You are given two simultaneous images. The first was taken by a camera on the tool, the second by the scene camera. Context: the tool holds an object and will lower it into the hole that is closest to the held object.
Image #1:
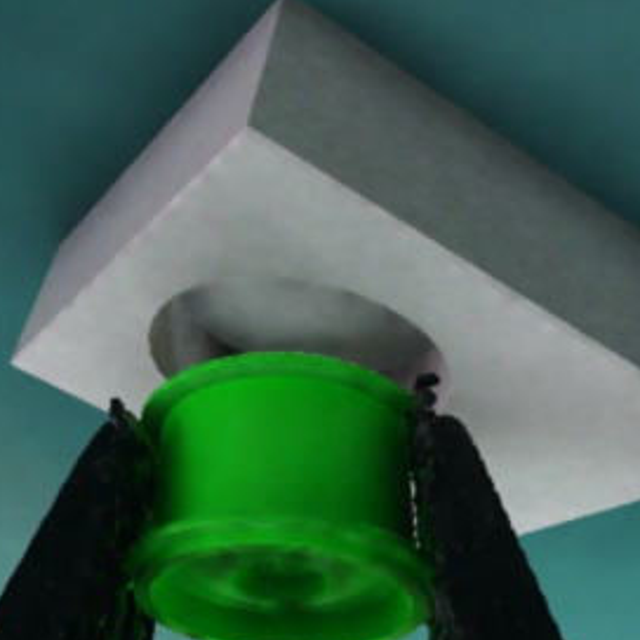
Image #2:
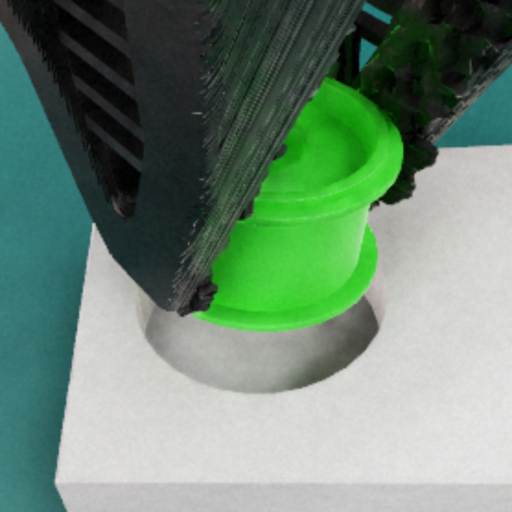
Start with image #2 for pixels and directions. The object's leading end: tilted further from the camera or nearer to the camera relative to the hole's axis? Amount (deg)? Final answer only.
6° nearer
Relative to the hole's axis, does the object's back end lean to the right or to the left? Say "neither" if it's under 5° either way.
right
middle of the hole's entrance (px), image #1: [295, 370]
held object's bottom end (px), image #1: [283, 423]
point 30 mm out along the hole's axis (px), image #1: [249, 609]
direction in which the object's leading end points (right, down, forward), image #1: [0.07, -0.73, 0.68]
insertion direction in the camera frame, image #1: [0.22, -0.74, 0.63]
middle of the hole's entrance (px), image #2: [258, 288]
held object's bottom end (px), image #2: [255, 253]
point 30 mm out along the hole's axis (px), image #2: [252, 135]
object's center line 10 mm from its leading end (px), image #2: [260, 199]
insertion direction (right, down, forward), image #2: [0.12, 0.62, 0.77]
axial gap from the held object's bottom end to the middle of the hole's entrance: 8 mm
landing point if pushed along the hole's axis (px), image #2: [256, 288]
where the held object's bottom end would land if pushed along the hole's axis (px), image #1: [294, 369]
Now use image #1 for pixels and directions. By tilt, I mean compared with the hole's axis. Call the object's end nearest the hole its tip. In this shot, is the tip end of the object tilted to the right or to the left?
It's tilted to the left.
